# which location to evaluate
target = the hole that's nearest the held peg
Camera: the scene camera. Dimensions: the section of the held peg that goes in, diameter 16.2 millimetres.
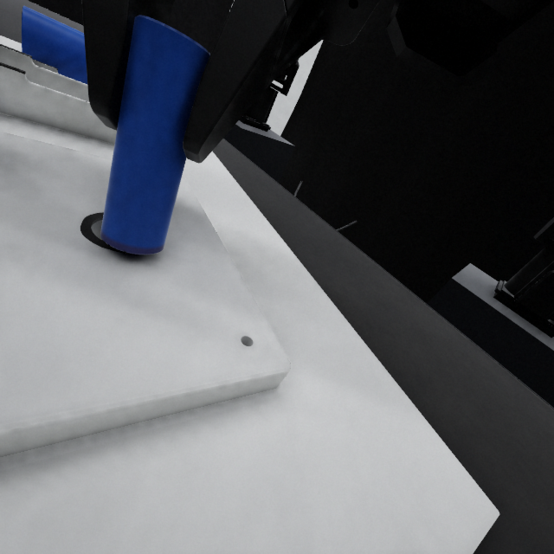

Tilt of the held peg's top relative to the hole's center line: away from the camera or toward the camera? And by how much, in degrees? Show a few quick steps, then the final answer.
Bottom at [133, 242]
30 mm back along its center line: [156, 131]
If it were straight, that would be at [155, 135]
The difference has a component of 5.7 px away from the camera
At about 1.15 px/mm, that's 5.7 / 1.15 = 5.0 mm
Its top leans asin(5.0 / 30) = 10° that way, so its bottom points toward the camera
=> 10 degrees away
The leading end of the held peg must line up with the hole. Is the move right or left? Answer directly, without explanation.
Left
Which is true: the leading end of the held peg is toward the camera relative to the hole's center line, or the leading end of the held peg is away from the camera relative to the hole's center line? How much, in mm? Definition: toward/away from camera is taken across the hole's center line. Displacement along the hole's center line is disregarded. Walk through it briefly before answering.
Bottom at [133, 242], hole at [124, 231]
Gap along the axis ≈ 2.3 mm
Pushed straight in, it lands at [131, 248]
Its miss has a component of 15.2 px toward the camera
Scale that way ≈ 1.86 px/mm
Offset = 15.2 / 1.86 = 8.2 mm
=> 8.2 mm toward
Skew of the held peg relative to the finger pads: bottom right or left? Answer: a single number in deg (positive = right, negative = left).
0
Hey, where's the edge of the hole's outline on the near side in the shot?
[121, 247]
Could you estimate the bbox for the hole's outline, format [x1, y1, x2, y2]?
[91, 216, 154, 248]
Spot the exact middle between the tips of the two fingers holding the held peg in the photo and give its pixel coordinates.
[157, 144]
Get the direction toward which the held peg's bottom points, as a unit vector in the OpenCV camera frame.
[-0.37, 0.85, 0.37]
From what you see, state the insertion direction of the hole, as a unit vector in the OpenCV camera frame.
[-0.42, 0.76, 0.50]
